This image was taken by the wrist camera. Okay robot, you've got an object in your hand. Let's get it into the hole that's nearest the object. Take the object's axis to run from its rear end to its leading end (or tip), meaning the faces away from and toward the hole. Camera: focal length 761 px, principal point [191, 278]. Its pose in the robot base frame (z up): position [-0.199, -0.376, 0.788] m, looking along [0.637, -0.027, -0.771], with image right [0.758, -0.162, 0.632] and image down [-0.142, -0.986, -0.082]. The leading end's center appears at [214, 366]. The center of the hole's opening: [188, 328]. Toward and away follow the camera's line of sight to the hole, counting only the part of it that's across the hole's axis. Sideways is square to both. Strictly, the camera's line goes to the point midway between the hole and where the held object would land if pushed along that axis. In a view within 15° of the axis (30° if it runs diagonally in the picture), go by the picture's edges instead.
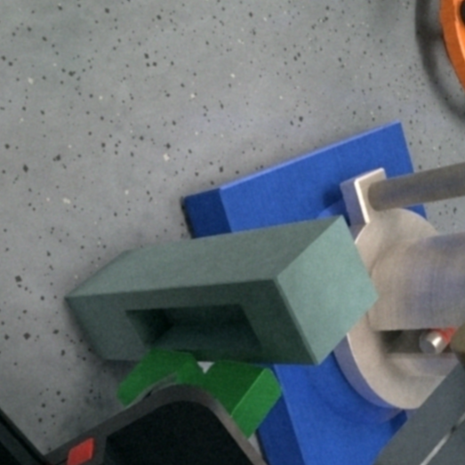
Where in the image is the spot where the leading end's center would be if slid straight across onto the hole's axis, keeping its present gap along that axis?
[182, 333]
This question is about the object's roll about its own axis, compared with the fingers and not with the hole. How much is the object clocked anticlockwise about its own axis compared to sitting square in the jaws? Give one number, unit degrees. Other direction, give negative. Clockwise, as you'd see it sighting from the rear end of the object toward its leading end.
-6
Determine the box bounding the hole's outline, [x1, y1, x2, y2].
[124, 303, 263, 350]
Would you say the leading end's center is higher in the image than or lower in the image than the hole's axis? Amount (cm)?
1.28 cm lower
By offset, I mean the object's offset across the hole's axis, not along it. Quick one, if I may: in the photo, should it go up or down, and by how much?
Up, 12.8 mm
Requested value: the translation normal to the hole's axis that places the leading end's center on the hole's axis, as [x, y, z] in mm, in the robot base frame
[-4.7, 10.4, -5.9]
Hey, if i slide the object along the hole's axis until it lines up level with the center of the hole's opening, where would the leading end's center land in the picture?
[219, 361]
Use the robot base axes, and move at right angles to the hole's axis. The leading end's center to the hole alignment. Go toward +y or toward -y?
+y
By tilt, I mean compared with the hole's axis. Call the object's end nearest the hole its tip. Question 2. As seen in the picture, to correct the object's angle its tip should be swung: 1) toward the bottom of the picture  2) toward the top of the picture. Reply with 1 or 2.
1
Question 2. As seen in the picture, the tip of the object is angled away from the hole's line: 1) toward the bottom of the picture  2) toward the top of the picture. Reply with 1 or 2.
2
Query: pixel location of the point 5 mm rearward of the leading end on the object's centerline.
[204, 379]
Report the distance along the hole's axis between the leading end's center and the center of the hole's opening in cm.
0.24 cm
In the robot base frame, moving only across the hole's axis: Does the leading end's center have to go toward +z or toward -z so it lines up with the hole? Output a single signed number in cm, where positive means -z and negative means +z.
0.59
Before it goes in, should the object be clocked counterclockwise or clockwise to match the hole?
counterclockwise
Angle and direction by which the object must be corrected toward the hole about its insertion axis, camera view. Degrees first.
6° counterclockwise
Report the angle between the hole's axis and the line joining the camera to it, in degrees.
58
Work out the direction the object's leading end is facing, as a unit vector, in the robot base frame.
[0.84, 0.54, 0.06]
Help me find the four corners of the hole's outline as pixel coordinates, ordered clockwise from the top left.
[124, 310], [240, 303], [263, 350], [146, 349]
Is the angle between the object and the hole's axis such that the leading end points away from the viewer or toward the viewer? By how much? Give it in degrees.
7° toward
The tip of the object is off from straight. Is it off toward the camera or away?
toward
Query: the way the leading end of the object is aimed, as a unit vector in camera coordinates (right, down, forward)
[0.59, -0.66, 0.47]
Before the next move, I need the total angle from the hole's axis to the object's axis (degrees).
9
